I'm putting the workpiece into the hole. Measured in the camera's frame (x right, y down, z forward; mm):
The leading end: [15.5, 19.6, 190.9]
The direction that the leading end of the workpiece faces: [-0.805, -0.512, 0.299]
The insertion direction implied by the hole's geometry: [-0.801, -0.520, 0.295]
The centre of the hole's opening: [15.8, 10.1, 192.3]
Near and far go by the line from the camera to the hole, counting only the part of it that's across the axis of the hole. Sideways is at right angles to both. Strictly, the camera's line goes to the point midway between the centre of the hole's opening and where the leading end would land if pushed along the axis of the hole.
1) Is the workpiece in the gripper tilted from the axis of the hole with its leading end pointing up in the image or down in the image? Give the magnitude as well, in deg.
0 deg

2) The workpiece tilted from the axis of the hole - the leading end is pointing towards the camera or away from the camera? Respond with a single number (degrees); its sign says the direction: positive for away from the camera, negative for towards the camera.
0

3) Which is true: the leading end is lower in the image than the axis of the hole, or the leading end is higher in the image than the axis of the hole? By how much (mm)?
lower, 8 mm
